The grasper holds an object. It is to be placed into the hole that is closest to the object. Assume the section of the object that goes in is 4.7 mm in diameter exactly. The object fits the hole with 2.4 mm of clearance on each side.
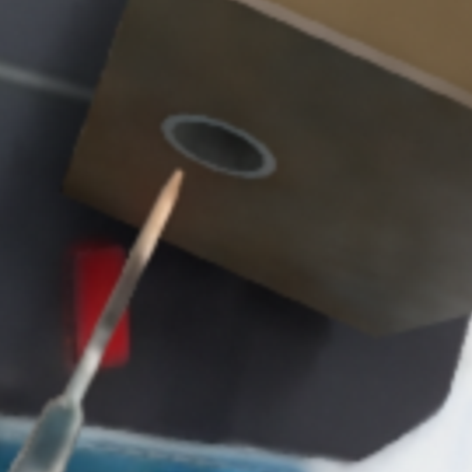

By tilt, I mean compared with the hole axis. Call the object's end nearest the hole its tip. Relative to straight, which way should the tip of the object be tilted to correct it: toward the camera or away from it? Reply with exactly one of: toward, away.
away
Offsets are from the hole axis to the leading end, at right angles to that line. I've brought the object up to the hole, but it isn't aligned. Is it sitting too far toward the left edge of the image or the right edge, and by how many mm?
The left edge, 2.3 mm
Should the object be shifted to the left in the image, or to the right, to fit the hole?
It should be shifted to the right.
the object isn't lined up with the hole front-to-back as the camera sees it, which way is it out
forward, toward the camera
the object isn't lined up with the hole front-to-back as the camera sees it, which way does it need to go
back, away from the camera
